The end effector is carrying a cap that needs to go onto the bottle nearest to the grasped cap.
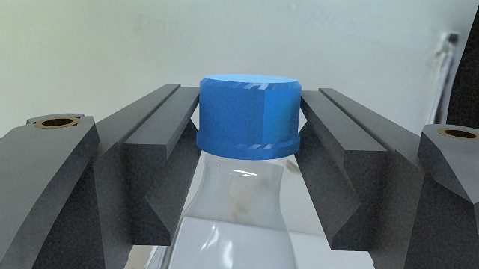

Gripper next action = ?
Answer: Tilt the cap's tail end 6° right, pivoting on its leading end. Then push it straight on.
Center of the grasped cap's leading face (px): (247, 143)
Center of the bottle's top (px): (244, 160)
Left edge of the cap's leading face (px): (197, 141)
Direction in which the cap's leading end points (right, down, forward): [-0.03, 0.97, 0.26]
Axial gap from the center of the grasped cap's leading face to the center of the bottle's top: 5.5 mm
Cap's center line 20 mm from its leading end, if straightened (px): (257, 81)
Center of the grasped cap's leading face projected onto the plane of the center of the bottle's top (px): (245, 159)
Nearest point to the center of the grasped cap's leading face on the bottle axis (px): (247, 143)
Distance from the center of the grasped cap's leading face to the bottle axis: 0.5 mm
